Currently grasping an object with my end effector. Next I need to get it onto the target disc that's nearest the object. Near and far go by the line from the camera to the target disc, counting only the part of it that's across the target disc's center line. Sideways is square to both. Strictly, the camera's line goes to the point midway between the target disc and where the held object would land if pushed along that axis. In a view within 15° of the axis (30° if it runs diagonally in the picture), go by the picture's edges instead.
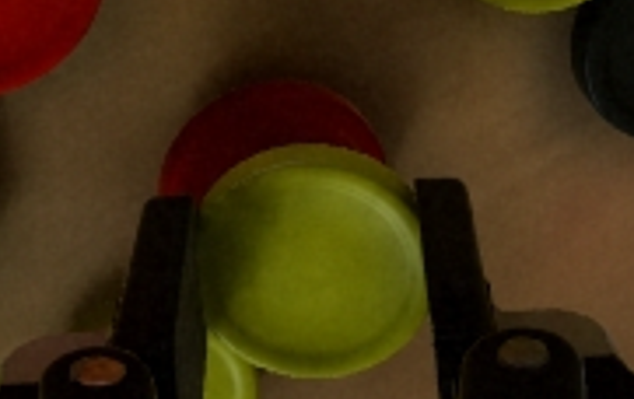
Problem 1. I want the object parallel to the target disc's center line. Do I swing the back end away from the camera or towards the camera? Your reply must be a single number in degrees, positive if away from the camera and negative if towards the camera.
10
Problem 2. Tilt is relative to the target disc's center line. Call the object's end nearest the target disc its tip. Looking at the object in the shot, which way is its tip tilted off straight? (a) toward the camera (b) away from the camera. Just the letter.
b
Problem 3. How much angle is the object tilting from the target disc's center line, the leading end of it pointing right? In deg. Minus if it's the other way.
13
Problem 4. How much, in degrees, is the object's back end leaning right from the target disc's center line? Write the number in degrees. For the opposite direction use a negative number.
-13
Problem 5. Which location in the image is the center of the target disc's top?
(278, 199)
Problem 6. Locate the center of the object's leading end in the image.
(311, 250)
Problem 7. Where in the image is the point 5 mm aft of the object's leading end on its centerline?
(311, 271)
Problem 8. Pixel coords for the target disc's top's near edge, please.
(233, 110)
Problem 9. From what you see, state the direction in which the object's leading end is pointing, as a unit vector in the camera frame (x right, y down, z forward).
[0.08, -0.32, 0.94]
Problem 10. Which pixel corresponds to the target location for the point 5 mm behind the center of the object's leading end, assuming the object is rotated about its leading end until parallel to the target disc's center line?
(322, 273)
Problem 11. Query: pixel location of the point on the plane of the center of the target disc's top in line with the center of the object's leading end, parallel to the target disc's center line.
(285, 200)
